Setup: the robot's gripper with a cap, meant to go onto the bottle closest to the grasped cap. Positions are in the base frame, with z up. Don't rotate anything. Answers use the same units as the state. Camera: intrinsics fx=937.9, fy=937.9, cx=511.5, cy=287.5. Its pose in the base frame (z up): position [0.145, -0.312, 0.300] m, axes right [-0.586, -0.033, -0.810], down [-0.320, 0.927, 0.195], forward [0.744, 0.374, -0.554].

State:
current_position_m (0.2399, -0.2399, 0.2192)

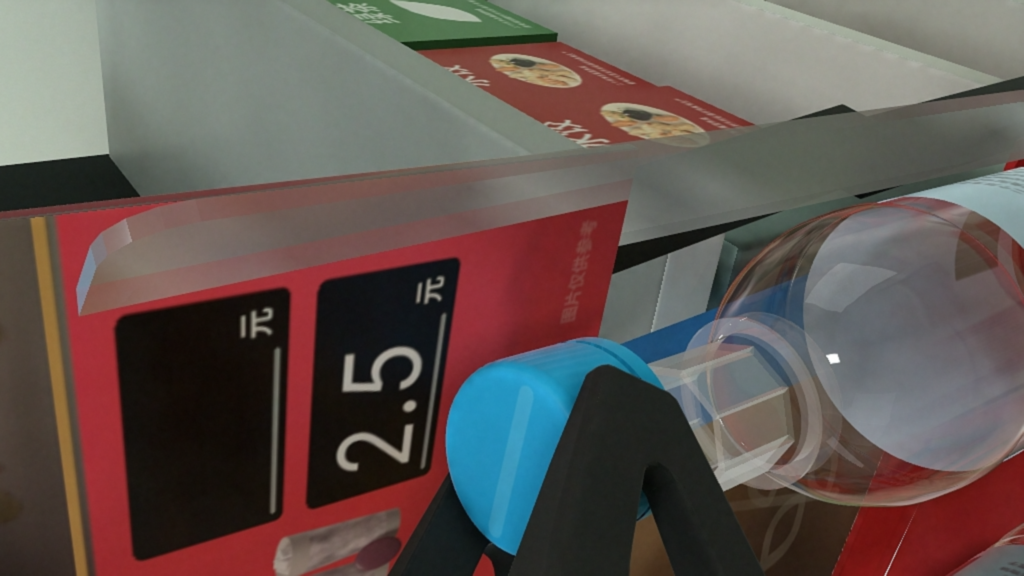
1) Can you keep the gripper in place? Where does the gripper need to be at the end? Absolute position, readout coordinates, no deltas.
(0.2399, -0.2399, 0.2192)
